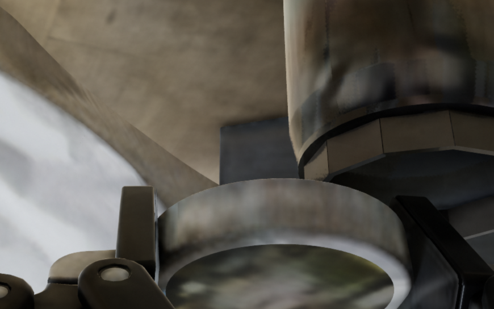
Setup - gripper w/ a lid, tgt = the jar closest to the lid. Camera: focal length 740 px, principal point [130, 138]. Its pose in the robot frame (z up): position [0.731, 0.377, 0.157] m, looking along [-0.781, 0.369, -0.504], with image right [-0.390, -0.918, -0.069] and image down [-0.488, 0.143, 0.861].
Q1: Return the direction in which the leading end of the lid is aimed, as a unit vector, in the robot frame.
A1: [-0.08, 0.05, -1.00]

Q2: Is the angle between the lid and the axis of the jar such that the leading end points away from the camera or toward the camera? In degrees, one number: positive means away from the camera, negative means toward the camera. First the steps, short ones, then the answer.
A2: Leading end at [273, 244]
10 mm back along its center line: [275, 287]
If it were straight, that would be at [274, 289]
The difference has a component of 1.5 px toward the camera
At about 1.7 px/mm, that's 1.5 / 1.7 = 0.9 mm
Its back end leans asin(0.9 / 10) = 5° that way, so its leading end points away from the camera
Answer: 5

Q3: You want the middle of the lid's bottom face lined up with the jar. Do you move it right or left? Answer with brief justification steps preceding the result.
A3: Leading end at [273, 244], jar at [422, 202]
Gap along the axis ≈ 9.3 mm
Pushed straight on, it lands at [271, 205]
Its miss has a component of 150.3 px left
Scale that way ≈ 4.76 px/mm
Offset = 150.3 / 4.76 = 31.6 mm
Answer: right

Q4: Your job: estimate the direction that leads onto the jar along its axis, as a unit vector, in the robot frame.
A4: [0.00, 0.00, -1.00]

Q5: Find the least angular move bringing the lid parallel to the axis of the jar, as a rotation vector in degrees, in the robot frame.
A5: [-3, -5, 0]

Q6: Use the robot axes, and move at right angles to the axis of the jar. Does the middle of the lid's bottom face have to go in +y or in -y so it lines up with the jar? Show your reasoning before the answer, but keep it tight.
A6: Move right ≈ 31.6 mm, along [-0.12, -0.99, 0.00]
Move away from the camera ≈ 2.9 mm, along [-0.99, 0.12, 0.00]
y: 31.6 × -0.99 + 2.9 × 0.12 = -30.9 mm
Answer: -y

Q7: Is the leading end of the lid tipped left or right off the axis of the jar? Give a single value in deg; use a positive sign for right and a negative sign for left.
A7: -2

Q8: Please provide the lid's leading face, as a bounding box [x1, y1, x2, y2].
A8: [148, 175, 404, 297]

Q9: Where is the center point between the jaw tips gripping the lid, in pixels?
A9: [266, 225]

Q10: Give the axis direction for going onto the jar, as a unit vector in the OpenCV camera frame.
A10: [0.07, -0.86, 0.50]

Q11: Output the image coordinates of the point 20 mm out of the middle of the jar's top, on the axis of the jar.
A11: [435, 293]

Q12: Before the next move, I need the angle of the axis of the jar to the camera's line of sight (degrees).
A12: 65°
